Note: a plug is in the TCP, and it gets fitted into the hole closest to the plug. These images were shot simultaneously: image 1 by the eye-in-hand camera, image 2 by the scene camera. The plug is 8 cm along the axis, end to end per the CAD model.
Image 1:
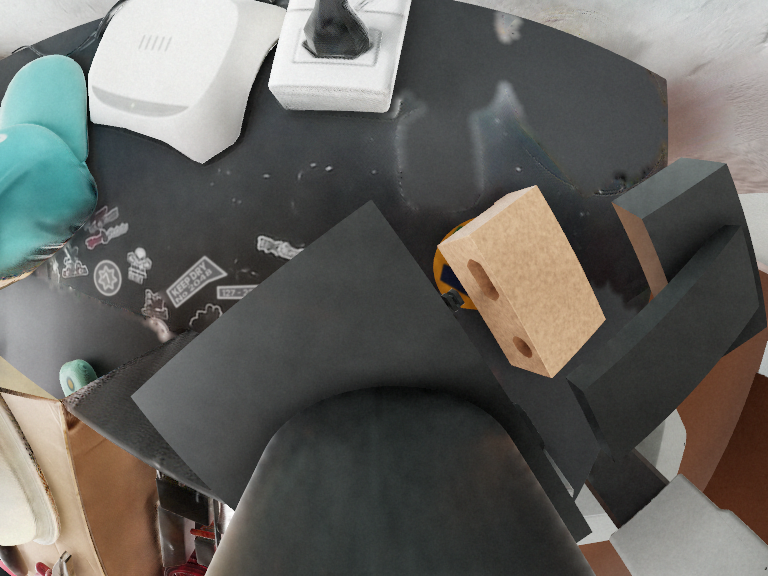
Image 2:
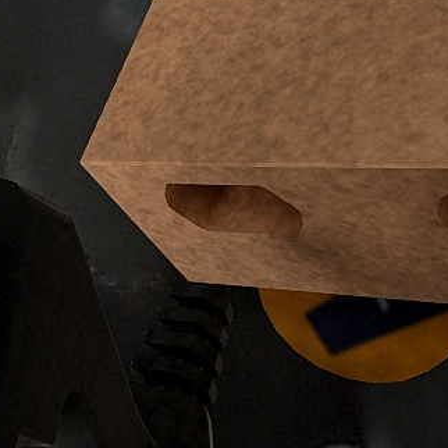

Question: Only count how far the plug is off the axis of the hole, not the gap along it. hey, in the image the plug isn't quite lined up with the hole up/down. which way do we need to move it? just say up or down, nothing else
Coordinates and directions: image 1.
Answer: down
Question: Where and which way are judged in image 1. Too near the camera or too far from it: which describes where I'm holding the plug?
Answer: Too far from it.
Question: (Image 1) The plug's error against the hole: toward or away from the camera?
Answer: Away
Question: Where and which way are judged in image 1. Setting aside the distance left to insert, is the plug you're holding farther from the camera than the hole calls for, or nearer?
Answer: Farther
